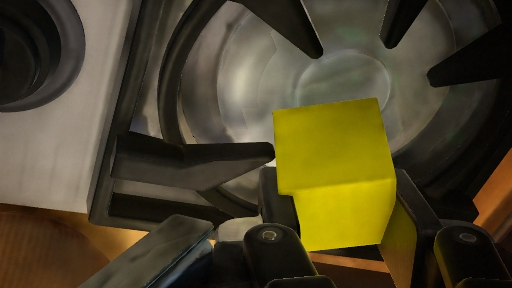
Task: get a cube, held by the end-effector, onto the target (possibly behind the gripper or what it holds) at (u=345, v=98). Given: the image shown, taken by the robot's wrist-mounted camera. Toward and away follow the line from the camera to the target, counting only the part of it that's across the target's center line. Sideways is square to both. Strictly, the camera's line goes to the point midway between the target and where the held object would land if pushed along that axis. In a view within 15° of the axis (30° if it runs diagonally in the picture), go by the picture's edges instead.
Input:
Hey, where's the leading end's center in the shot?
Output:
(327, 137)
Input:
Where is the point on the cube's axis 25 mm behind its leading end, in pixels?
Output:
(337, 206)
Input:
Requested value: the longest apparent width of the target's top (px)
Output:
94 px
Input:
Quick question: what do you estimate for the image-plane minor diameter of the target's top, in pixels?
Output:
73 px
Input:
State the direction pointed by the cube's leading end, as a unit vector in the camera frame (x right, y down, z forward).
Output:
[-0.03, -0.75, 0.66]
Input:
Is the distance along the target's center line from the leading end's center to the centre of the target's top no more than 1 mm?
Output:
no
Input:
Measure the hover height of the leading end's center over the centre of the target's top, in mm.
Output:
16 mm
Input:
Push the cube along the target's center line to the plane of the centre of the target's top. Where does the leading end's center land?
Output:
(315, 106)
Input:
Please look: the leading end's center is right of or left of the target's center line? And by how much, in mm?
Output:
left, 10 mm
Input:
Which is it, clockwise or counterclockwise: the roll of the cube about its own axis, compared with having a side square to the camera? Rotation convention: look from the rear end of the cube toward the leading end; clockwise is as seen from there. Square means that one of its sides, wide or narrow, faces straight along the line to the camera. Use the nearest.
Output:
clockwise
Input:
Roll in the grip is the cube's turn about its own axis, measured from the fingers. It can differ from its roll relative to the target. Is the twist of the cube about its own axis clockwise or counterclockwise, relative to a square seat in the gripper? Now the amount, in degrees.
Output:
counterclockwise, 12°
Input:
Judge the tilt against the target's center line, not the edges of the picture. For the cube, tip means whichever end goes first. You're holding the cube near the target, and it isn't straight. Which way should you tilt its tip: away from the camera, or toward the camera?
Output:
away
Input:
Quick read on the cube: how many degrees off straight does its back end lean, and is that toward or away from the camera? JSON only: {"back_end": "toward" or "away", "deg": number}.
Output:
{"back_end": "away", "deg": 6}
